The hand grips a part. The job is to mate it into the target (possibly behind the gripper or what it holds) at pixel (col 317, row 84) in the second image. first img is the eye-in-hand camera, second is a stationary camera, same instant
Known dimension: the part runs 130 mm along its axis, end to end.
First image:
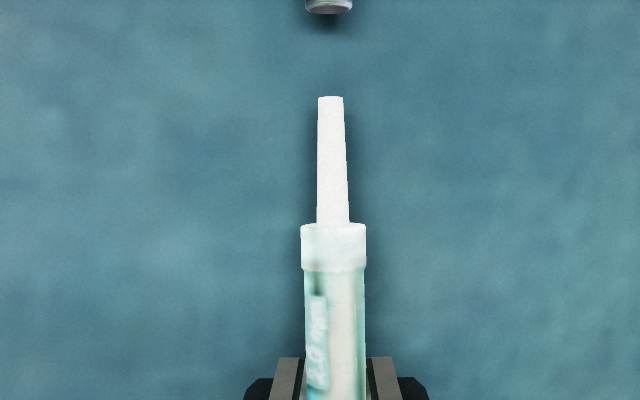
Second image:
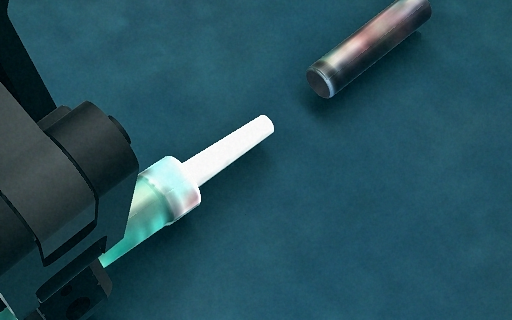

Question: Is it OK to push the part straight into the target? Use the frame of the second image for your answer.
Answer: Not yet. Tilt the part's back end 3.7 deg toward the bottom of the picture and 5.6 deg further from the camera, pivoting on its leading end. Then guide it straight in.
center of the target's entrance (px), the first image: [328, 9]
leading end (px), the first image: [330, 98]
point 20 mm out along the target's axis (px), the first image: [329, 96]
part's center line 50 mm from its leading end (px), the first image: [334, 302]
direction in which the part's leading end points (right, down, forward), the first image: [-0.02, -1.00, -0.05]
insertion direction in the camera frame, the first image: [-0.01, -0.99, -0.16]
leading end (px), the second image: [267, 123]
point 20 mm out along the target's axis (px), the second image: [267, 123]
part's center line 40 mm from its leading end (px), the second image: [155, 198]
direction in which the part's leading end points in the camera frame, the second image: [0.74, -0.51, 0.43]
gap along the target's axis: 20.4 mm
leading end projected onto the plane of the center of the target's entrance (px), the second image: [318, 84]
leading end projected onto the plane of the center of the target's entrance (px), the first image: [329, 9]
